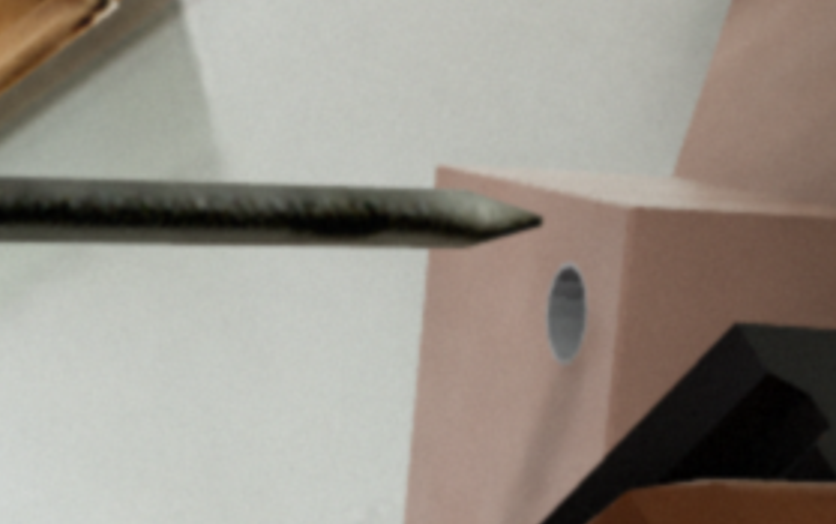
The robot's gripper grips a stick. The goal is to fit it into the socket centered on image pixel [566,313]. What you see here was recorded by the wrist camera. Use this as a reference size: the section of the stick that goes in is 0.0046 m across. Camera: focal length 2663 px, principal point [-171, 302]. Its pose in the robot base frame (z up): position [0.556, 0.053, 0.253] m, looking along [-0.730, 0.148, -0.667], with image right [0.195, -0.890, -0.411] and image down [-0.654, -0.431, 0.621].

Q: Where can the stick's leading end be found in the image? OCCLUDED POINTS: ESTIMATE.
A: [538, 220]
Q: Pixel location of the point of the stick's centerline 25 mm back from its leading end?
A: [303, 216]
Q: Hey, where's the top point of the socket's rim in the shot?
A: [569, 265]
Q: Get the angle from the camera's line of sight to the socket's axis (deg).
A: 67
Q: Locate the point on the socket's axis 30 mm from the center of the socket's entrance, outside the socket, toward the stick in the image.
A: [223, 295]
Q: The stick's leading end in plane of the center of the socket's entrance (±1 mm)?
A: no
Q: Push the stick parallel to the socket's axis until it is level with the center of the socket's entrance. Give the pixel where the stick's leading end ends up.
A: [651, 227]
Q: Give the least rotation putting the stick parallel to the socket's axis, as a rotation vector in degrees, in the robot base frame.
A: [-19, -9, 15]
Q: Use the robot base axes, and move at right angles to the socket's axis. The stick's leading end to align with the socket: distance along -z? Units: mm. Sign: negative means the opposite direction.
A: 5.4
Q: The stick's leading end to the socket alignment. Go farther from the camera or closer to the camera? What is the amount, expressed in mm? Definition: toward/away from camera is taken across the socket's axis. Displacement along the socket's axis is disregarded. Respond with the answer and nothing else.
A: 15.9 mm farther
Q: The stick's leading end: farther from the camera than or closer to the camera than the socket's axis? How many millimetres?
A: 15.9 mm closer
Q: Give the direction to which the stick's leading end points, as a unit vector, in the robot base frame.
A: [-0.24, -0.66, -0.71]
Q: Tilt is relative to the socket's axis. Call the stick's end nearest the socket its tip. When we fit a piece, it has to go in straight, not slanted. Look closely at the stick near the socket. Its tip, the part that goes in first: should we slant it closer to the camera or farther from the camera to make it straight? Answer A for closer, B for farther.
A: A
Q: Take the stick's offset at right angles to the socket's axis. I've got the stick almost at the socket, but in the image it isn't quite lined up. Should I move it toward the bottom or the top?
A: bottom
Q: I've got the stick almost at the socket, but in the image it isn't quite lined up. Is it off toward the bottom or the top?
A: top
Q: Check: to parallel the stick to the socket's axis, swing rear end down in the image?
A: no
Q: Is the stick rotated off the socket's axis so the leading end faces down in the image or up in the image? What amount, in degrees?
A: 2° up
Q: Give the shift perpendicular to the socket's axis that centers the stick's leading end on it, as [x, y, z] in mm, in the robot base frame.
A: [-16.6, 1.5, -5.4]
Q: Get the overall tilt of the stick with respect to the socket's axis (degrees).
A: 26
